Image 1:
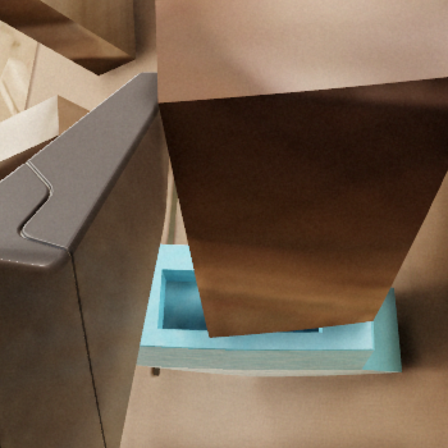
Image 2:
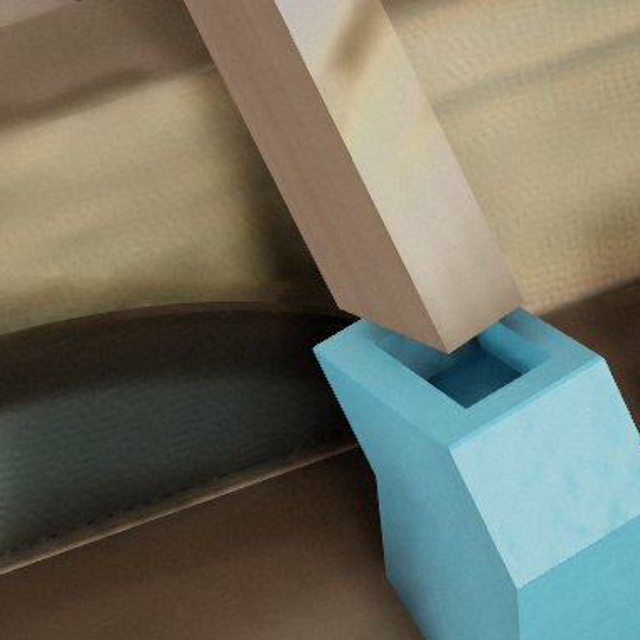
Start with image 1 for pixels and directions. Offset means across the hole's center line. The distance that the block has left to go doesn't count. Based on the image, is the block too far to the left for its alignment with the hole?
No

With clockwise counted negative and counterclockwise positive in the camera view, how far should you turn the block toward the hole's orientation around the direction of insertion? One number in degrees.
-6.4°

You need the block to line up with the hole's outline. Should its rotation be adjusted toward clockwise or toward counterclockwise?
It should be adjusted toward clockwise.

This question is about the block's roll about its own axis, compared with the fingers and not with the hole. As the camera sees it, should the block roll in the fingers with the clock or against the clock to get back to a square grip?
with the clock

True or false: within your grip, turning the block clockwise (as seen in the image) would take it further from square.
False

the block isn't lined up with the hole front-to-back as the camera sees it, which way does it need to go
back, away from the camera

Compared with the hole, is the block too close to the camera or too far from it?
Too close

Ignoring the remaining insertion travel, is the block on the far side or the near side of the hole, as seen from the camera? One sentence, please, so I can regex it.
It is on the near side.
